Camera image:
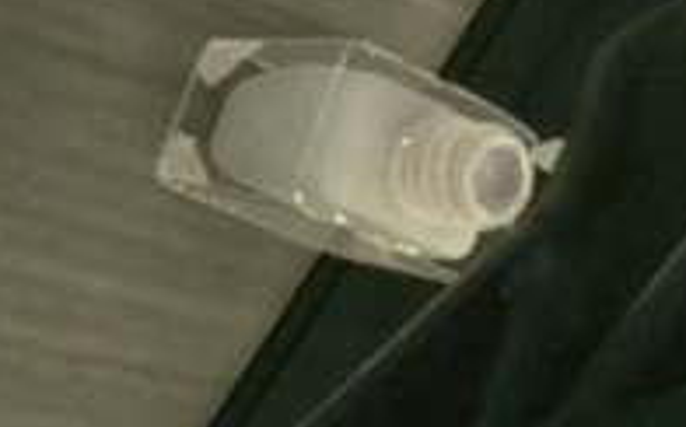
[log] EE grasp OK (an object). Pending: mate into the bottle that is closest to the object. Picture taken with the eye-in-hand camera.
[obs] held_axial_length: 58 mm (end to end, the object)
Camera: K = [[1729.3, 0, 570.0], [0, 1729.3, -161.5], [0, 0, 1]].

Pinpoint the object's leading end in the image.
(539, 154)
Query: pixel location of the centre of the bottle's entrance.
(500, 178)
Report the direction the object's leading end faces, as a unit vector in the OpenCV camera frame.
[-0.55, 0.09, 0.83]
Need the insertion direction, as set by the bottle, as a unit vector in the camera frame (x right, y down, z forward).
[-0.69, 0.06, 0.73]
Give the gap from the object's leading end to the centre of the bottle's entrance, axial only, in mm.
2 mm
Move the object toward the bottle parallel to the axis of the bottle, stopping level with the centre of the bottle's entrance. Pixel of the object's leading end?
(530, 153)
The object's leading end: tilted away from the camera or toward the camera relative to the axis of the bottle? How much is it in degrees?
Hard to tell from this view: somewhere between 3 deg toward and 30 deg away. I'd look again from closer, or from another side.
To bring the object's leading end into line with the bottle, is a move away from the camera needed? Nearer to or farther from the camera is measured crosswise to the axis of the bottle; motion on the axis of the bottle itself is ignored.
no
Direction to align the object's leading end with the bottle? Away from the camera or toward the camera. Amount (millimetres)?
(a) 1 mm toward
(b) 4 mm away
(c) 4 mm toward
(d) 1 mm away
c
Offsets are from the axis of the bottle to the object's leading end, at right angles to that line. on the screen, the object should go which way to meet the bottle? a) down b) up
a
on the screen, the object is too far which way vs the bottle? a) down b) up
b
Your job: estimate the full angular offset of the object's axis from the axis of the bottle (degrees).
10 deg
